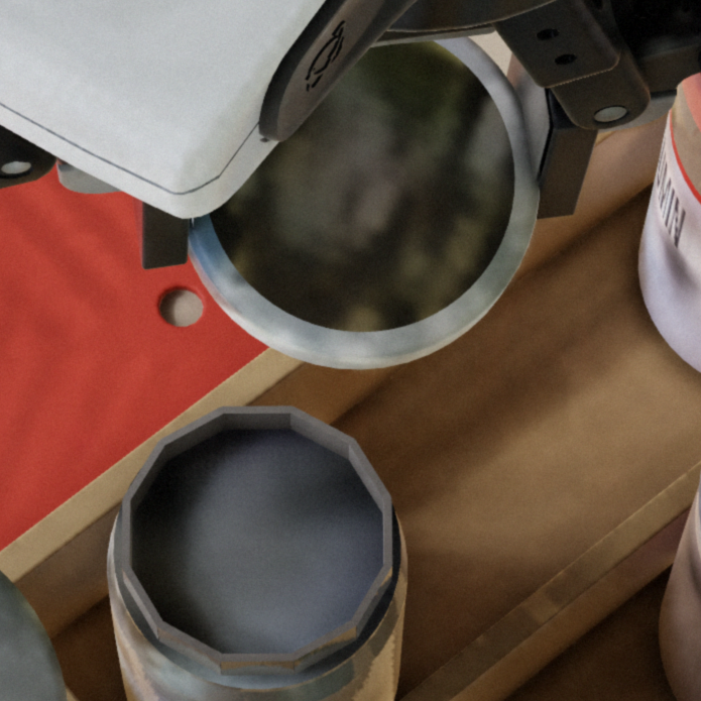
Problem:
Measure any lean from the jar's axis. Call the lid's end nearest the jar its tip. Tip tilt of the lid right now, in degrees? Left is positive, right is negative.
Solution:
+3°

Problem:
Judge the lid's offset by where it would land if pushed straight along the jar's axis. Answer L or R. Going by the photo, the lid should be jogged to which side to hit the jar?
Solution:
L

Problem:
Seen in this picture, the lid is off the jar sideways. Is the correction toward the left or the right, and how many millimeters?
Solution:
Toward the left, 16 mm

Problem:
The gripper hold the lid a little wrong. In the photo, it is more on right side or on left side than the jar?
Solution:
Right side

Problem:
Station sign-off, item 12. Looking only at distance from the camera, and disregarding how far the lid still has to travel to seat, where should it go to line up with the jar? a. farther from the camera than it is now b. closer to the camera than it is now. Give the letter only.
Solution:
b

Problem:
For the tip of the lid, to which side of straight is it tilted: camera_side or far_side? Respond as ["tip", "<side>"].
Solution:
["tip", "far_side"]

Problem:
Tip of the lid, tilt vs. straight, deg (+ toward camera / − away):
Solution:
-14°
